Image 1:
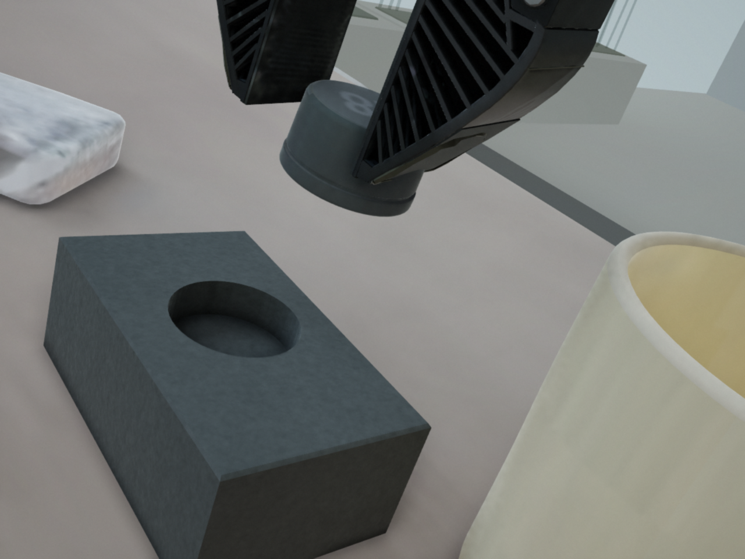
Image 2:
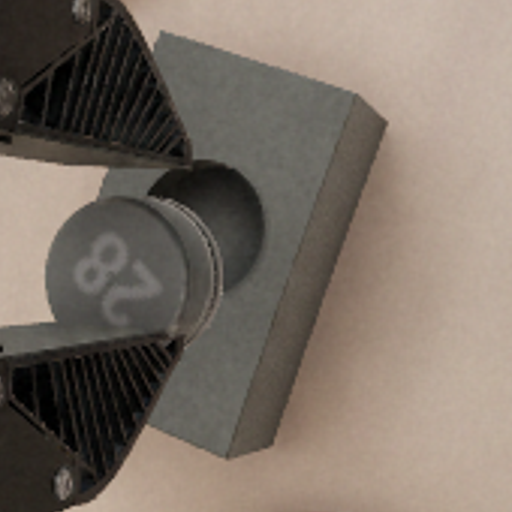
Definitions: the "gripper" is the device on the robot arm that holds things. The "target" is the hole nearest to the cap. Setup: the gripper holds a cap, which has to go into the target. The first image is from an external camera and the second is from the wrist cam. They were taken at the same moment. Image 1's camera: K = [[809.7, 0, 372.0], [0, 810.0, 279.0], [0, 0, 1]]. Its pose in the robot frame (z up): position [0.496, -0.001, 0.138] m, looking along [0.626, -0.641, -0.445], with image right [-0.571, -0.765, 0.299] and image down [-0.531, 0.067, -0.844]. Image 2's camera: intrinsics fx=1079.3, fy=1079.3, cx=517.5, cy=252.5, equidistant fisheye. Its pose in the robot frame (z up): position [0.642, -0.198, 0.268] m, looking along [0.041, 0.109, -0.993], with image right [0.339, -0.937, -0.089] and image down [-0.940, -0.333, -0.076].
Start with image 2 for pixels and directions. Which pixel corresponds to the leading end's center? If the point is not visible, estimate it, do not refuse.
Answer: (150, 277)
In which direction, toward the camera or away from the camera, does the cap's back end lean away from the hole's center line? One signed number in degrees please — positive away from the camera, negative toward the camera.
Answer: -2
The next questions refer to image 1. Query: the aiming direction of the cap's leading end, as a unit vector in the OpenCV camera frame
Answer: [-0.37, 0.81, 0.46]
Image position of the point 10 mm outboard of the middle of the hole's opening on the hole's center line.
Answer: (245, 281)
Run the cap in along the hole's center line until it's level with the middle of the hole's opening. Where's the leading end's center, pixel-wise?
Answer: (296, 336)
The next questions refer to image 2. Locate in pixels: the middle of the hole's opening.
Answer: (198, 228)
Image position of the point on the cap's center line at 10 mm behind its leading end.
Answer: (129, 278)
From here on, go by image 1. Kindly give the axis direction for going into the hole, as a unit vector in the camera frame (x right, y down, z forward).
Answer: [-0.30, 0.84, 0.44]
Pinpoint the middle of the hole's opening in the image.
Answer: (236, 316)
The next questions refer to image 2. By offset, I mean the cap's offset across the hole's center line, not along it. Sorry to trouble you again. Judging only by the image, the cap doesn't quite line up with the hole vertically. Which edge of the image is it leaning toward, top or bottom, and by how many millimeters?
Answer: Bottom, 12 mm
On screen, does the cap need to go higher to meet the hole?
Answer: Yes
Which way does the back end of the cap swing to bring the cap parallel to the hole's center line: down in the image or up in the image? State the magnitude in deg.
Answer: 4° up
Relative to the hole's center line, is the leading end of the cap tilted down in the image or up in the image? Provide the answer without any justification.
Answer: Up
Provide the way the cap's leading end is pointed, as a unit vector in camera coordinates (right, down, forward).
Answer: [0.07, 0.00, 1.00]
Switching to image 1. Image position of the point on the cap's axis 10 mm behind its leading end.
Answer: (361, 139)
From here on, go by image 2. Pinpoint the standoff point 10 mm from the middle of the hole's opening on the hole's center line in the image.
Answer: (182, 224)
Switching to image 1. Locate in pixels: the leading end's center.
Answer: (345, 180)
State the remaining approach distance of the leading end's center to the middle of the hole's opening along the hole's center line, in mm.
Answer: 42 mm
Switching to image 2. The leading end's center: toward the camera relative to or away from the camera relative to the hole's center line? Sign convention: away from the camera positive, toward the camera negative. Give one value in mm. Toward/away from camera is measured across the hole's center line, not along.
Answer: -9
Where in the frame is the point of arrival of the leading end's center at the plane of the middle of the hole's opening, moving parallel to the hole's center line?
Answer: (225, 287)
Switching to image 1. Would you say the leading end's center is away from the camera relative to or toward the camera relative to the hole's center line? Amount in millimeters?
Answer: 1 mm toward
